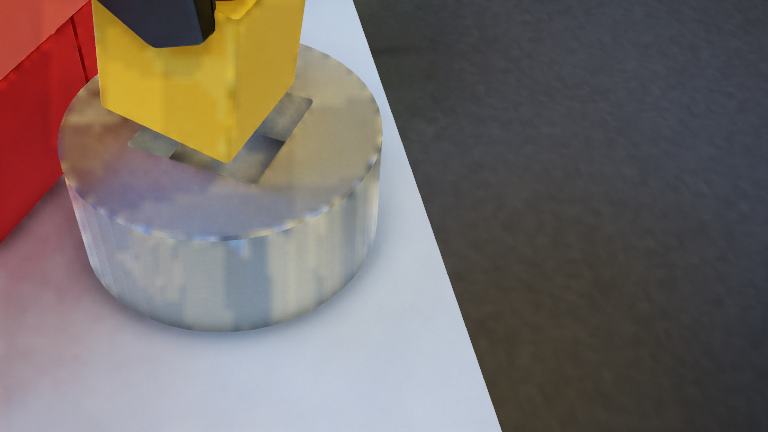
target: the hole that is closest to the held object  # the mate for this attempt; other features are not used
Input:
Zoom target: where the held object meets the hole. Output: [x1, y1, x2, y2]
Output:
[0, 0, 380, 380]
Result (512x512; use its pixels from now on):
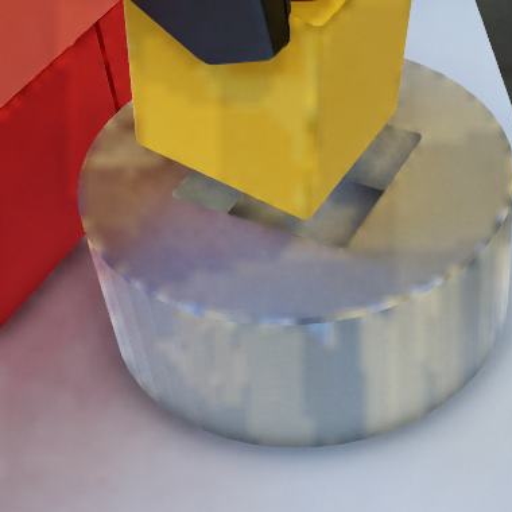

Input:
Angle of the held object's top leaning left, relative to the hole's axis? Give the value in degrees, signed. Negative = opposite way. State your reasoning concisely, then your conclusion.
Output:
Lower end at (271, 125)
10 mm back along its center line: (273, 78)
If it were straight, that would be at (265, 74)
The difference has a component of 7.5 px right
At about 6.5 px/mm, that's 7.5 / 6.5 = 1.2 mm
Its top leans asin(1.2 / 10) = 7° that way, so its lower end points left
Final answer: -7

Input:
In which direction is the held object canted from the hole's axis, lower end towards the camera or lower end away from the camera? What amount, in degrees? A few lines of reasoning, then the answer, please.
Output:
If it were straight, the held object would be seen about 52° from end-on
It's seen about 46° from end-on
Its top leans 52 - 46 = 6° towards the camera, so its lower end points away from the camera
Final answer: 6° away
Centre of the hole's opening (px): (301, 164)
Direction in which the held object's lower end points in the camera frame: [-0.19, 0.62, 0.76]
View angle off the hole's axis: 50°
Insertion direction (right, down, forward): [-0.05, 0.69, 0.72]
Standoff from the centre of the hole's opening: 9.3 mm
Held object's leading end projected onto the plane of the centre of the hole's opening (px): (277, 169)
